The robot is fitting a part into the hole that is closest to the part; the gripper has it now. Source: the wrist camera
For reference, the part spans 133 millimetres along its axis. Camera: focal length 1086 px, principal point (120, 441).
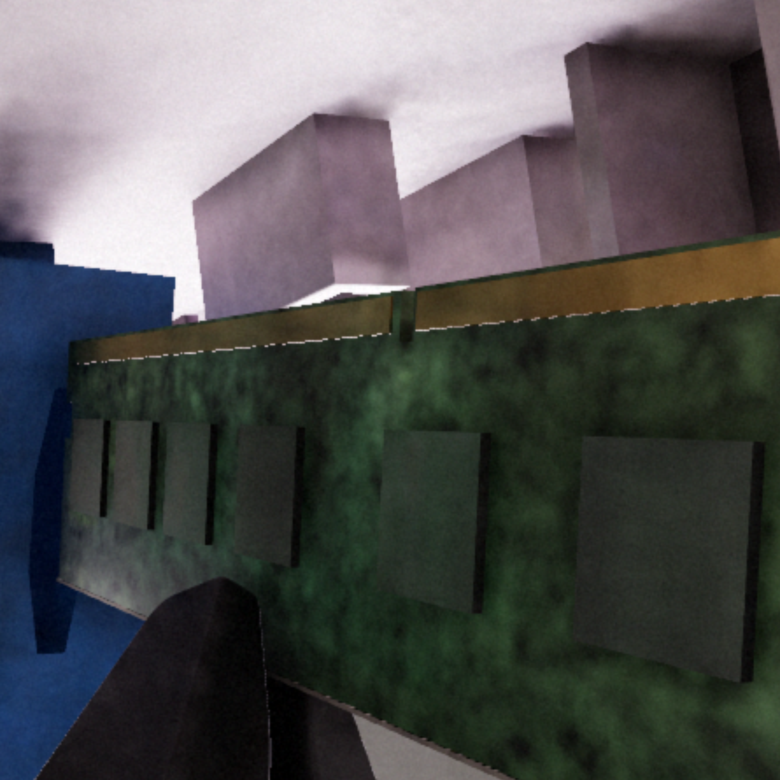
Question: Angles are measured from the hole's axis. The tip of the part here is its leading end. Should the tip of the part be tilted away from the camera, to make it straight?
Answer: No
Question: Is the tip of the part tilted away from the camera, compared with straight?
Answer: Yes
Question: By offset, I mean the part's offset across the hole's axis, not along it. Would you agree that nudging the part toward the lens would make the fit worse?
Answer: Yes
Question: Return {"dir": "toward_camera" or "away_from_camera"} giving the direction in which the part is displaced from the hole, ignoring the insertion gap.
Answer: {"dir": "toward_camera"}
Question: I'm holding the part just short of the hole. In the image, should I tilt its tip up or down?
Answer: Up
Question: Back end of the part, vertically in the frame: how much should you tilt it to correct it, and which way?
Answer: 3°, down
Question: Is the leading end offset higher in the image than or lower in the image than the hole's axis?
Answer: higher
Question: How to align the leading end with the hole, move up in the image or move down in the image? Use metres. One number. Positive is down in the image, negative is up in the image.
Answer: +0.0079
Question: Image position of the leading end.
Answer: (67, 461)
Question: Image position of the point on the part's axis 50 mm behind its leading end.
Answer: (260, 488)
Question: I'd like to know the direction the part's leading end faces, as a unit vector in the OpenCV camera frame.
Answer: [-0.39, -0.03, 0.92]
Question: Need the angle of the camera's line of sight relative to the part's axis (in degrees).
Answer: 20°
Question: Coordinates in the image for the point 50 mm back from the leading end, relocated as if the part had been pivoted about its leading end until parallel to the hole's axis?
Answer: (275, 523)
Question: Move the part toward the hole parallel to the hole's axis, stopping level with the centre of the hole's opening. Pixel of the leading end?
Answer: (60, 459)
